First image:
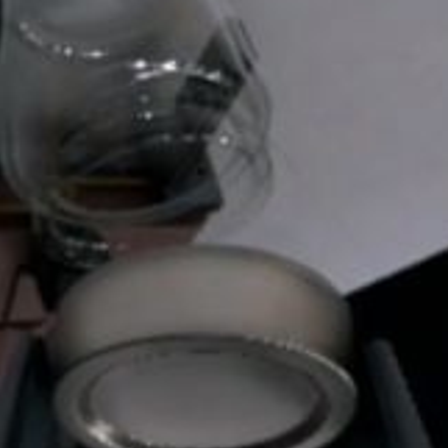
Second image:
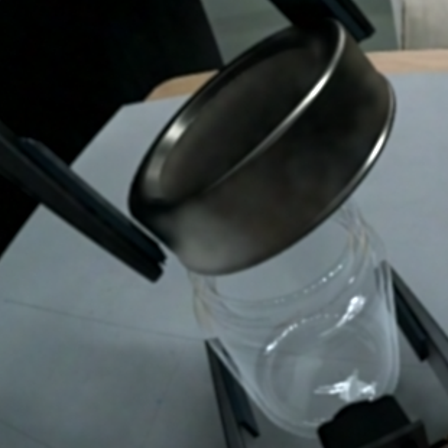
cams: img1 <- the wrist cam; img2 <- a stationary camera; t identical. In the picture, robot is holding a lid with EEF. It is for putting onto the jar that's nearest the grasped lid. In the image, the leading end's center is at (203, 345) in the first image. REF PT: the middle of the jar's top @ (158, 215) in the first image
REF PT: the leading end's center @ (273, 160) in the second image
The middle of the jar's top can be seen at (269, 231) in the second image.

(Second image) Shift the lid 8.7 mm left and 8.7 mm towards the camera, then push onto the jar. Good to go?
No. That move goes the wrong way. Tilt the lid's back end 21.0° right and 7.0° towards the camera, pivoting on its leading end. Move the lid 8.7 mm left and 8.7 mm away from the camera. Then slide it straight on.
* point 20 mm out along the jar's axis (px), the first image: (177, 286)
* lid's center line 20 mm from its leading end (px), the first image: (203, 418)
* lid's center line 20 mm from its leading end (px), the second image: (224, 107)
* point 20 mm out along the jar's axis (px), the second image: (250, 185)
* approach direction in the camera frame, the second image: [0.27, 0.66, 0.70]
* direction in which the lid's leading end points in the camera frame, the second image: [0.61, 0.56, 0.56]
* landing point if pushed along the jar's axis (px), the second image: (301, 239)
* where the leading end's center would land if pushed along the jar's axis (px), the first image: (172, 234)
